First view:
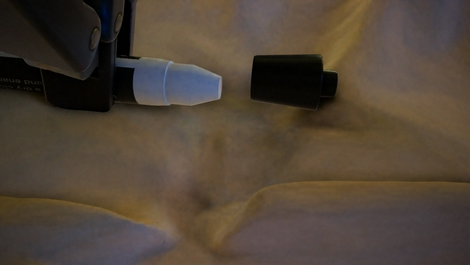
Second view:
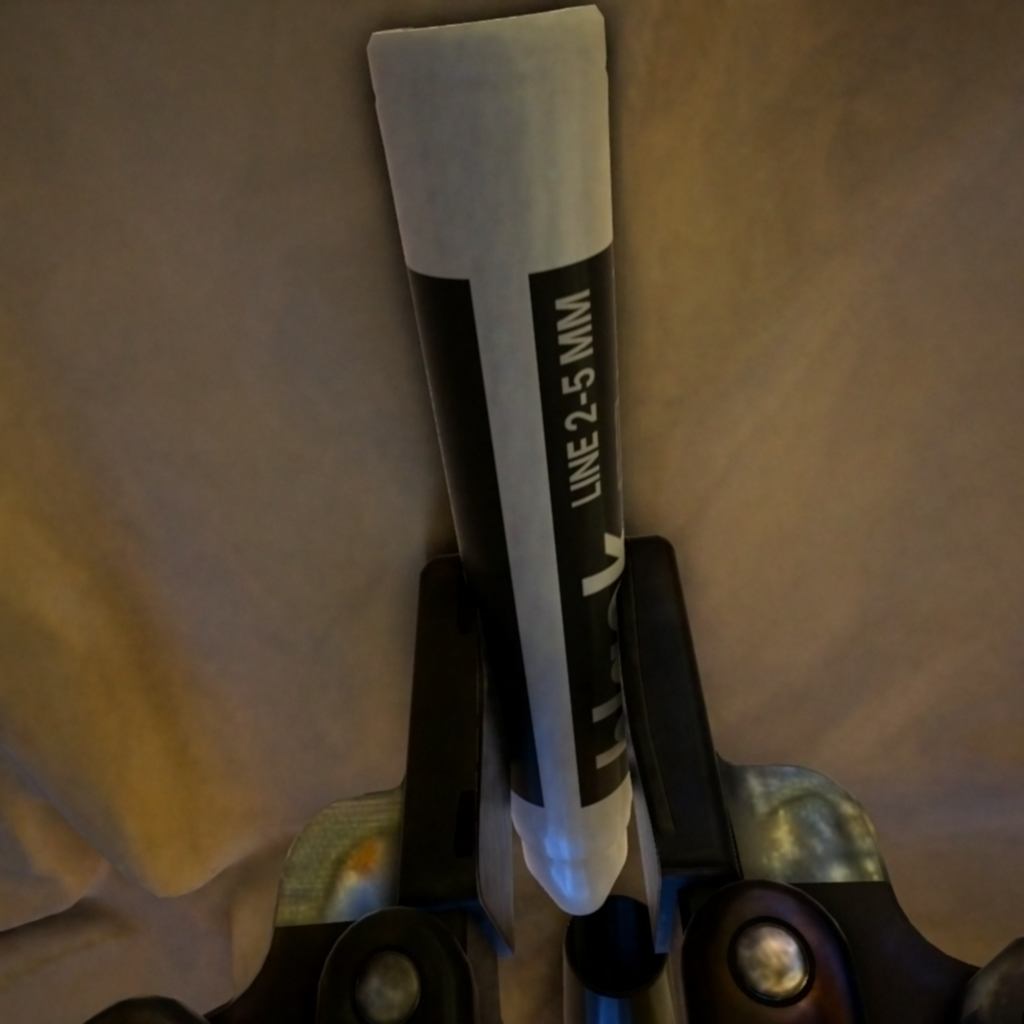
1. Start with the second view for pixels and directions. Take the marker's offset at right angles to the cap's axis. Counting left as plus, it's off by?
5 mm
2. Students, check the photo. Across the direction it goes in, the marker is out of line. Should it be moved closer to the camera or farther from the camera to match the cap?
Closer
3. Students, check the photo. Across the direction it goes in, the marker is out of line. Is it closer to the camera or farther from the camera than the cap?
Farther
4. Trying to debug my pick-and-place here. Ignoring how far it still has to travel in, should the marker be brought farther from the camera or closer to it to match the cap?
Closer
